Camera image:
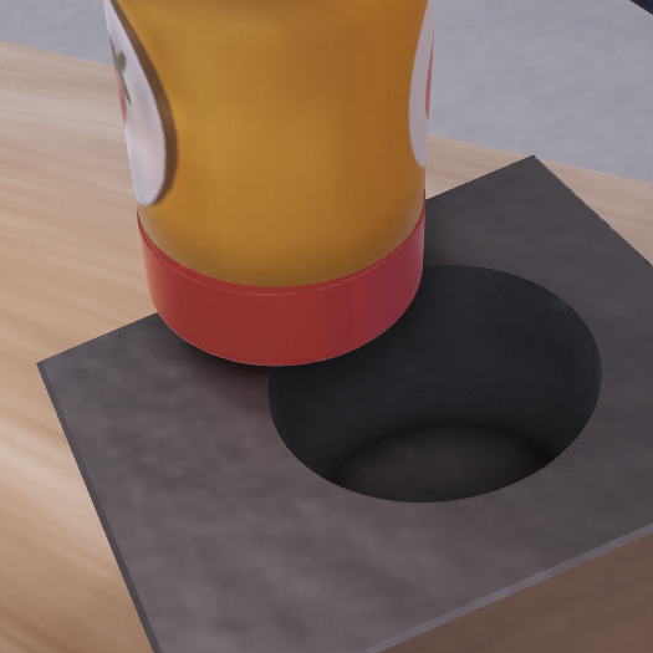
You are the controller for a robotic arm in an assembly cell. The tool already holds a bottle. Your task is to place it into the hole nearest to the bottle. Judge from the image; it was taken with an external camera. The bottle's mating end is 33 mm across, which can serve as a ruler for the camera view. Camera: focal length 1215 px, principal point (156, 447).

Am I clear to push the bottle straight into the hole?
No. Swing the bottle's upper end 7° left, pivoting on its bottom. Shift the bottle 14.7 mm right and 16.5 mm closer to the camera. Then push it straight in.
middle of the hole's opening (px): (428, 373)
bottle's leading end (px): (283, 275)
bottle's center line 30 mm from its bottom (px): (270, 56)
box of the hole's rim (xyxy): [268, 265, 601, 502]
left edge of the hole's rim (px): (268, 400)
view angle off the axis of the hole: 44°
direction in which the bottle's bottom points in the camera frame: [0.12, 0.65, 0.75]
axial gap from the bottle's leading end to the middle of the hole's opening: 4.0 mm
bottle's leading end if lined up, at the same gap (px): (426, 349)
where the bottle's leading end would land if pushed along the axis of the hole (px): (288, 300)
